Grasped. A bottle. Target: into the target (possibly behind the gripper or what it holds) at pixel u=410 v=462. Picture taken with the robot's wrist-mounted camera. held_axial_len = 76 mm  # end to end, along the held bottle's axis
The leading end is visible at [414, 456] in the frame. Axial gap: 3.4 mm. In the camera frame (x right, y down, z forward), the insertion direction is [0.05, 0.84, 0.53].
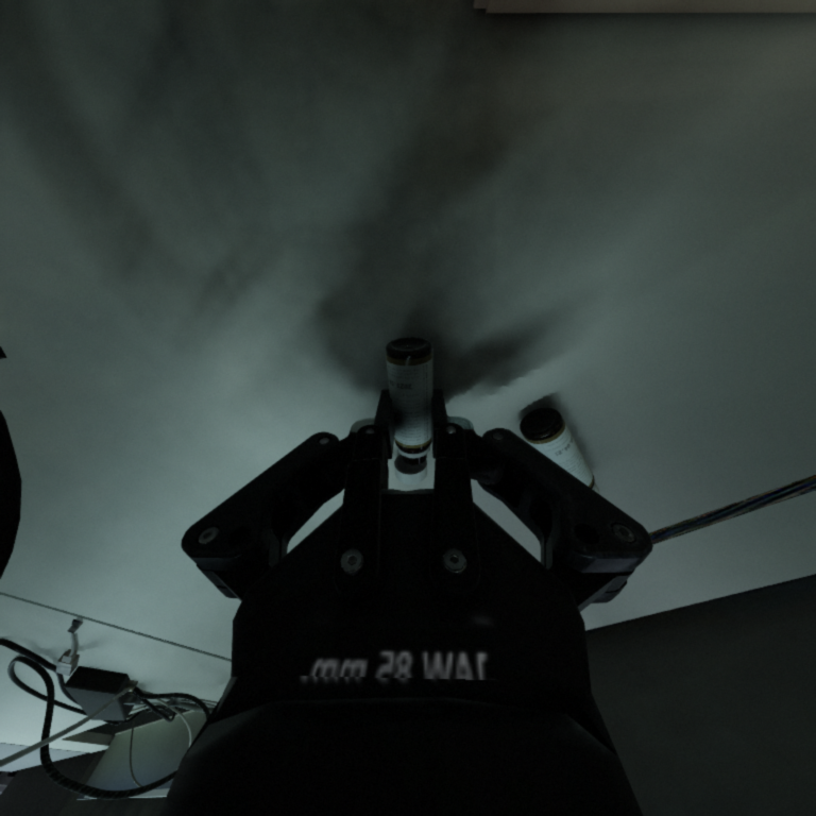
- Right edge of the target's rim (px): [424, 461]
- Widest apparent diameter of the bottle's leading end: 25 px
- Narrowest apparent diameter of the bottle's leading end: 17 px
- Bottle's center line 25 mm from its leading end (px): [412, 425]
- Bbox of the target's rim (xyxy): [397, 453, 424, 472]
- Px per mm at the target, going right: 1.5
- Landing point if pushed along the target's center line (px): [414, 460]
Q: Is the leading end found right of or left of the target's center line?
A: Right
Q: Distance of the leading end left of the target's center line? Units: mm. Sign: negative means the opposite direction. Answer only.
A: -2.6
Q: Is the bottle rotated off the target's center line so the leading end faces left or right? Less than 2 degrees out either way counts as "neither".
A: neither
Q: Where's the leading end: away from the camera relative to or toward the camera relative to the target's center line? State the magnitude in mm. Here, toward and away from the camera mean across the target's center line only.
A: Away, 1.9 mm
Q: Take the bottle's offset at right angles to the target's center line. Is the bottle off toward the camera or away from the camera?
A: away from the camera
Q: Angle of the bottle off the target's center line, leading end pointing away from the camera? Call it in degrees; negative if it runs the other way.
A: 1
